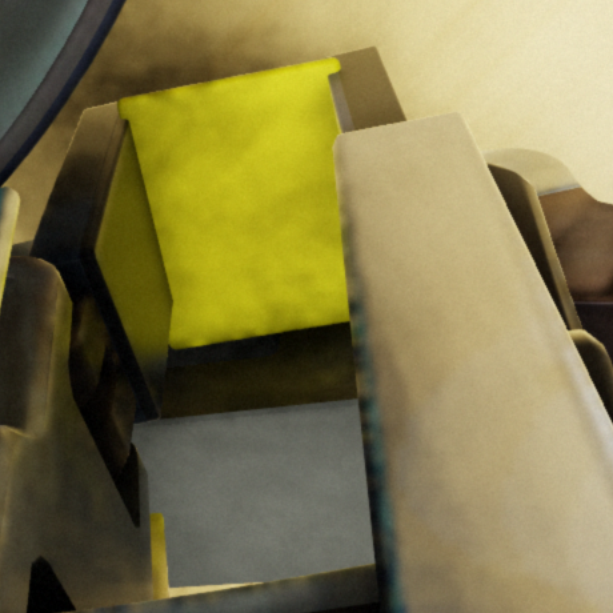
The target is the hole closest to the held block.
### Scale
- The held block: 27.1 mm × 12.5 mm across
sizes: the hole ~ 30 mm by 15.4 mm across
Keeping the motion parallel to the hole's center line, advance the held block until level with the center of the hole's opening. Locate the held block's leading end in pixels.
(279, 334)
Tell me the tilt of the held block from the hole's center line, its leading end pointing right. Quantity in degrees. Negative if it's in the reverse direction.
-3.0
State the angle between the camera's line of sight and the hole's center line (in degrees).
63.0
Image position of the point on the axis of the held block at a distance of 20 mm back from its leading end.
(247, 172)
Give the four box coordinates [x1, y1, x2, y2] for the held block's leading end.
[169, 292, 382, 352]
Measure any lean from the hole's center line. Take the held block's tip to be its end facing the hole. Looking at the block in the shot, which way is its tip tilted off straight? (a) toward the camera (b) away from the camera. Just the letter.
a
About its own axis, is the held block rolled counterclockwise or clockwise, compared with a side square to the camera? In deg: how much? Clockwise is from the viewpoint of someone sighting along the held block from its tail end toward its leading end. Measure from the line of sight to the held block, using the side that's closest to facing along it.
4.5° clockwise
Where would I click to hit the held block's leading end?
(276, 321)
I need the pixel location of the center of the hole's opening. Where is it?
(177, 338)
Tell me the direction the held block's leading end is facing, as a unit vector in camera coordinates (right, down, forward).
[0.19, 0.96, 0.20]
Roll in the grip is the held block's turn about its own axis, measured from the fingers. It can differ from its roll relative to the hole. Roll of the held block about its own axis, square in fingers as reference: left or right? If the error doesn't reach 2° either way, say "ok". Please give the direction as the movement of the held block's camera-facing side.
ok
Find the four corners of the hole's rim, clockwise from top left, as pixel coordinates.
(93, 324), (287, 298), (276, 355), (59, 380)
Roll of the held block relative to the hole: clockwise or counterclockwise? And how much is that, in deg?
6.9° counterclockwise
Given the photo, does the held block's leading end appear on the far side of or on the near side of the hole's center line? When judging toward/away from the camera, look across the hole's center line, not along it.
Near side
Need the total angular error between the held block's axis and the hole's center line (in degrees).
12.3
